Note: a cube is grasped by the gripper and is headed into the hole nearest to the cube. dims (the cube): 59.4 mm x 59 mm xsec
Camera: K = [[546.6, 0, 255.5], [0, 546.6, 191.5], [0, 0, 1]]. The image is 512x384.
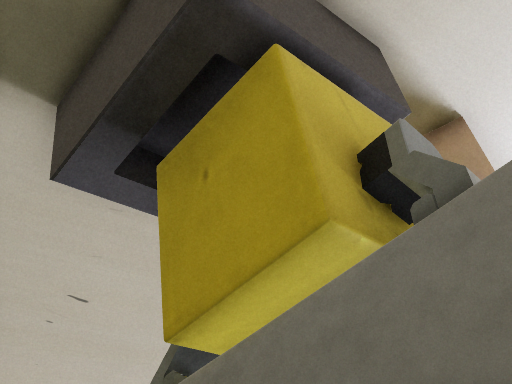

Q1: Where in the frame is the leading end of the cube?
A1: (279, 147)

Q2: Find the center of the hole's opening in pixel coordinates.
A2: (233, 152)

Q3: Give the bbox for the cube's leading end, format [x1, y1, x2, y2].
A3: [155, 40, 401, 223]

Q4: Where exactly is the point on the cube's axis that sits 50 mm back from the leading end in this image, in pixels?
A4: (311, 273)

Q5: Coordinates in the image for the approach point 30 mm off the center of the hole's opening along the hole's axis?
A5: (245, 218)

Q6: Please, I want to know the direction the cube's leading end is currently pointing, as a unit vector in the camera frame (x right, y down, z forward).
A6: [-0.15, -0.75, 0.65]

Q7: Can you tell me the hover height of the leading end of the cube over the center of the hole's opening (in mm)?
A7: 9.5 mm

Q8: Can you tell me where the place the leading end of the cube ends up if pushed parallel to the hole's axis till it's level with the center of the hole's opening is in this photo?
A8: (274, 128)

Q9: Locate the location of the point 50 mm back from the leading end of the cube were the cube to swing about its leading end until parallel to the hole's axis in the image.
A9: (313, 275)

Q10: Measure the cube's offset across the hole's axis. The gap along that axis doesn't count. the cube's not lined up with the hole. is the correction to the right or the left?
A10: to the left

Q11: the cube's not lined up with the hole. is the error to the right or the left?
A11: to the right

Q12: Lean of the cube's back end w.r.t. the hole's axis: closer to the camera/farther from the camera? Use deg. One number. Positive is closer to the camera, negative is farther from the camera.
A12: +1

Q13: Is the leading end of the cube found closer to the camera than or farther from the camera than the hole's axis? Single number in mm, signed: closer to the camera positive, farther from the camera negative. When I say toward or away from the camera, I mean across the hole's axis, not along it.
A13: +7.2

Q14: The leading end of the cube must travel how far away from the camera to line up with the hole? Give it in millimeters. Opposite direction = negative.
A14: +7.2

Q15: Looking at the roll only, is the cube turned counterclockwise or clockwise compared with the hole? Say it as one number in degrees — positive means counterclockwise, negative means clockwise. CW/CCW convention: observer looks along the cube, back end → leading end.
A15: -1
